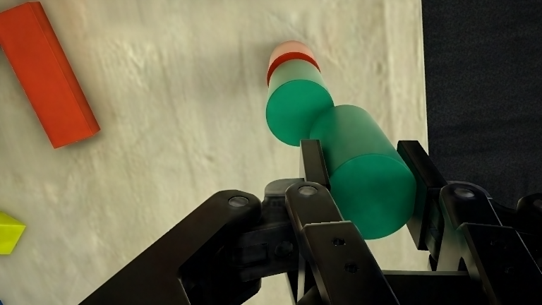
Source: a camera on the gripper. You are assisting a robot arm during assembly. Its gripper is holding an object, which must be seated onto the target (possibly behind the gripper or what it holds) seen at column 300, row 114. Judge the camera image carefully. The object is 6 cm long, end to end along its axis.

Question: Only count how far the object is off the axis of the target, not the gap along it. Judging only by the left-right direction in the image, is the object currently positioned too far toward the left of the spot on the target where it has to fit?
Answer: No

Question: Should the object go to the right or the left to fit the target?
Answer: It should go to the left.

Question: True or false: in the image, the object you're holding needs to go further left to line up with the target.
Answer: True

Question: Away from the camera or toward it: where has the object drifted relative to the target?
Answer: Away from it

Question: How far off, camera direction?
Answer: 14.9 mm too far from the camera.
